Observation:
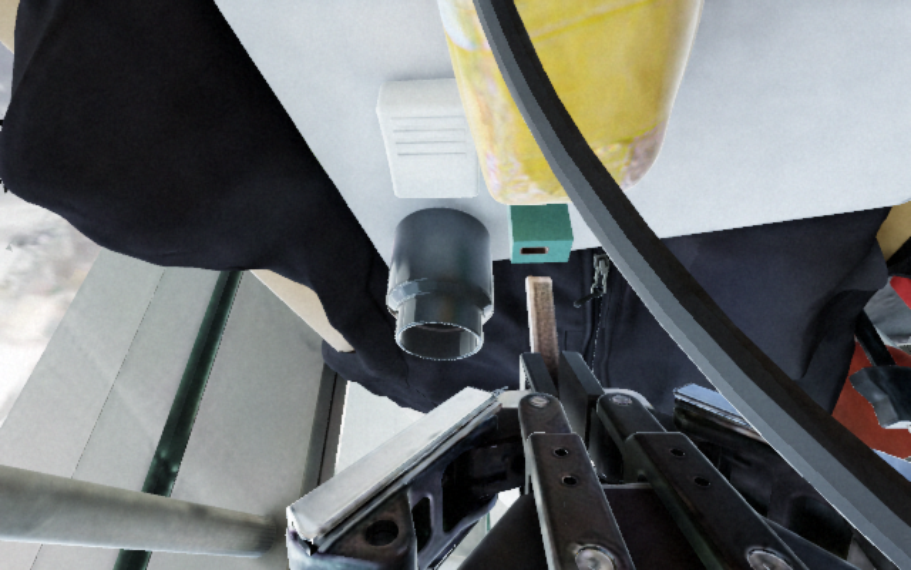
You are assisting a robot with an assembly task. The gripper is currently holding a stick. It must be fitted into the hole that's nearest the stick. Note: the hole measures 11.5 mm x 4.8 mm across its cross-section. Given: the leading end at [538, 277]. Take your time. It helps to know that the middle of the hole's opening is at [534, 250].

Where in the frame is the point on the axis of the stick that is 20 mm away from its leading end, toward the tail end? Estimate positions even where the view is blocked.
[542, 322]
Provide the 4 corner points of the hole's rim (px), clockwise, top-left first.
[521, 247], [547, 247], [546, 253], [520, 254]
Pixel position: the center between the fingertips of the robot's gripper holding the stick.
[548, 376]
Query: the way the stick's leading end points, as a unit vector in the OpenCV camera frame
[-0.01, -0.91, 0.41]
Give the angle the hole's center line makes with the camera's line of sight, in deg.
53
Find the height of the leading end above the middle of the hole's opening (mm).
15.9
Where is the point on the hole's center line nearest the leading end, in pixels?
[537, 280]
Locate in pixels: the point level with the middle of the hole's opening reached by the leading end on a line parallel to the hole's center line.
[534, 248]
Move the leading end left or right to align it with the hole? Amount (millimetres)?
0.3 mm left
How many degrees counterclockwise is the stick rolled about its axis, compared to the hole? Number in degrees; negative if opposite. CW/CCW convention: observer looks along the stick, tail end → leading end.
-7
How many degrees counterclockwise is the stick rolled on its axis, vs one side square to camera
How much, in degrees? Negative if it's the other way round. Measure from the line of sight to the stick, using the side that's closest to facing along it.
-16
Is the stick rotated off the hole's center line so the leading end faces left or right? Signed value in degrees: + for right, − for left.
1
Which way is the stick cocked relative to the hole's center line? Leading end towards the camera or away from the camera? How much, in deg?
9 degrees towards
